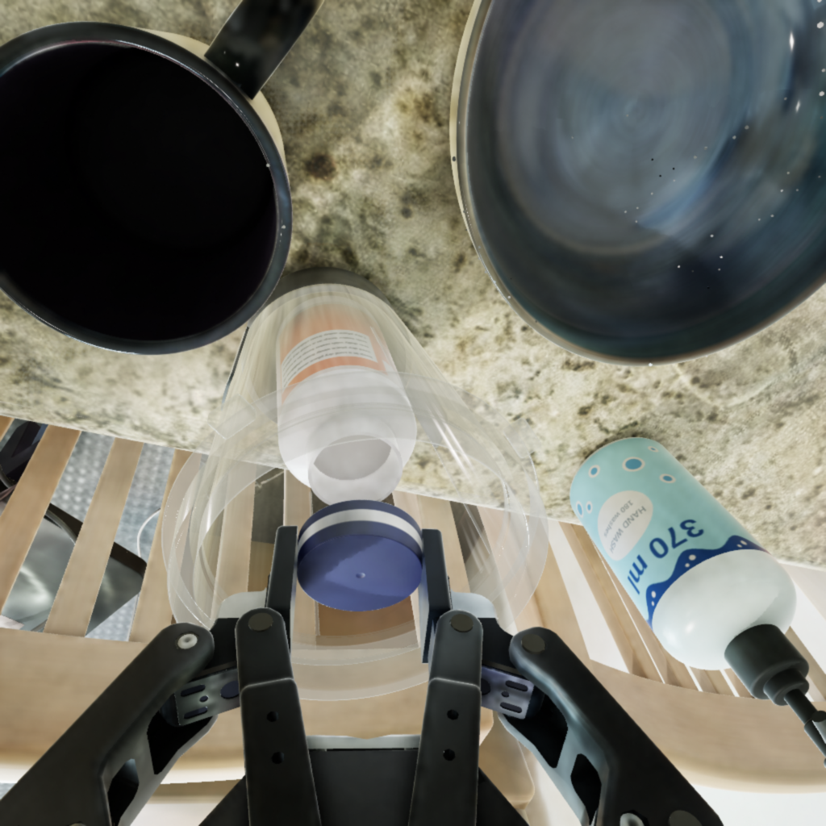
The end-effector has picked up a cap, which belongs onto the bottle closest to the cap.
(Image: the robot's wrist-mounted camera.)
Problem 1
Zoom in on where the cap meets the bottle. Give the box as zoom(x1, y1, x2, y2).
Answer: zoom(240, 360, 520, 640)
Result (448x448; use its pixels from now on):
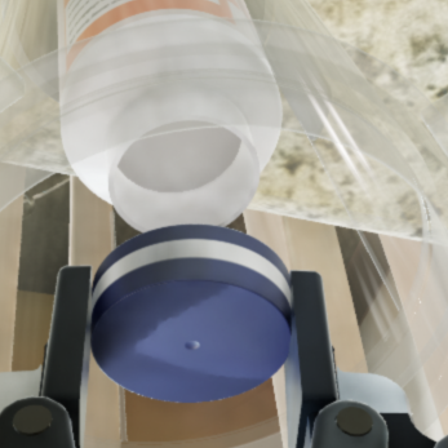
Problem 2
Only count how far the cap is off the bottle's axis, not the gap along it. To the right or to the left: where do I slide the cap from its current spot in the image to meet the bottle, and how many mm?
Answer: To the right, 2.9 mm
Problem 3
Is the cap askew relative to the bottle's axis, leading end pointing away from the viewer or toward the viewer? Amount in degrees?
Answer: 7° toward
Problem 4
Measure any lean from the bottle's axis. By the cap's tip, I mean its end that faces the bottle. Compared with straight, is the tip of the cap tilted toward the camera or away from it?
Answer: The tip is tilted 7° toward the camera.
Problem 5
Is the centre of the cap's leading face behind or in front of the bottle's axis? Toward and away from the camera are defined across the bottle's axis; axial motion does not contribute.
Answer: Behind
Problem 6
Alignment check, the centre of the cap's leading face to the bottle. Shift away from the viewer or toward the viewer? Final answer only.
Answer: Toward
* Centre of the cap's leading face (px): x=192, y=290
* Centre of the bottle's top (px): x=185, y=179
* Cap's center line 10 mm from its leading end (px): x=192, y=330
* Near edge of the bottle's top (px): x=173, y=116
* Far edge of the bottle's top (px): x=196, y=238
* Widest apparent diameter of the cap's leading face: 198 px
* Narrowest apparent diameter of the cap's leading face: 128 px
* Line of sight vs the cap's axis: 51°
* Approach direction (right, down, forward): [-0.20, -0.51, 0.84]
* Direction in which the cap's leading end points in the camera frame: [-0.06, -0.62, 0.78]
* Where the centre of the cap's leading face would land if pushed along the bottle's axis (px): x=183, y=243
